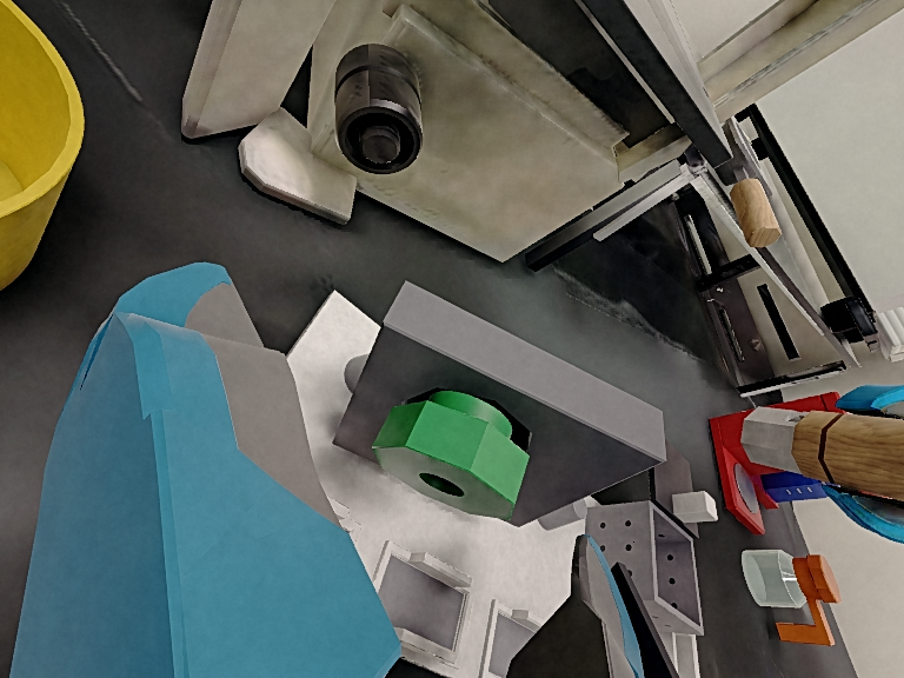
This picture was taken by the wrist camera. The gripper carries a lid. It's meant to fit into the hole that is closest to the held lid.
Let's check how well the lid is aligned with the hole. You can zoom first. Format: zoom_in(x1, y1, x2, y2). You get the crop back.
zoom_in(350, 230, 670, 550)
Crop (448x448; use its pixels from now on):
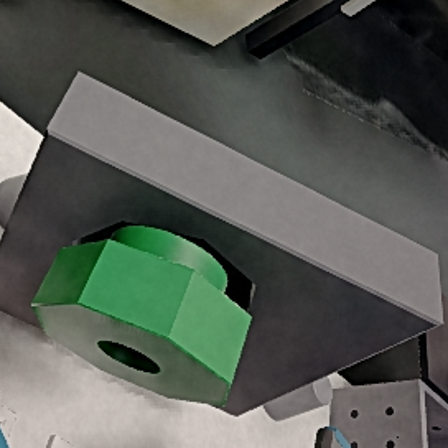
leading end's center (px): (168, 260)
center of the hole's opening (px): (160, 283)
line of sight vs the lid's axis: 66°
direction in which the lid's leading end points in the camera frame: [0.38, -0.76, 0.53]
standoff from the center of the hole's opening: 4.4 mm
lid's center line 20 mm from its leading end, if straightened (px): (144, 342)
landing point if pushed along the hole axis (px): (172, 245)
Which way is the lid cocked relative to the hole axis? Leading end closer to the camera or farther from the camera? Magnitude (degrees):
closer, 8°
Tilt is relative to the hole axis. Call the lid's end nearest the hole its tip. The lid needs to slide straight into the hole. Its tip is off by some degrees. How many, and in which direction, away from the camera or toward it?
8 degrees, toward the camera.
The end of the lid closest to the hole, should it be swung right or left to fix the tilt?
It should be swung left.
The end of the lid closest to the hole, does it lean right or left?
It leans right.
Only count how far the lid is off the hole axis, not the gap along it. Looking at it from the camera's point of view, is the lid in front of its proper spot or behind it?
front
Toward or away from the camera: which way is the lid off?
Toward the camera
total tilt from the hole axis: 10°
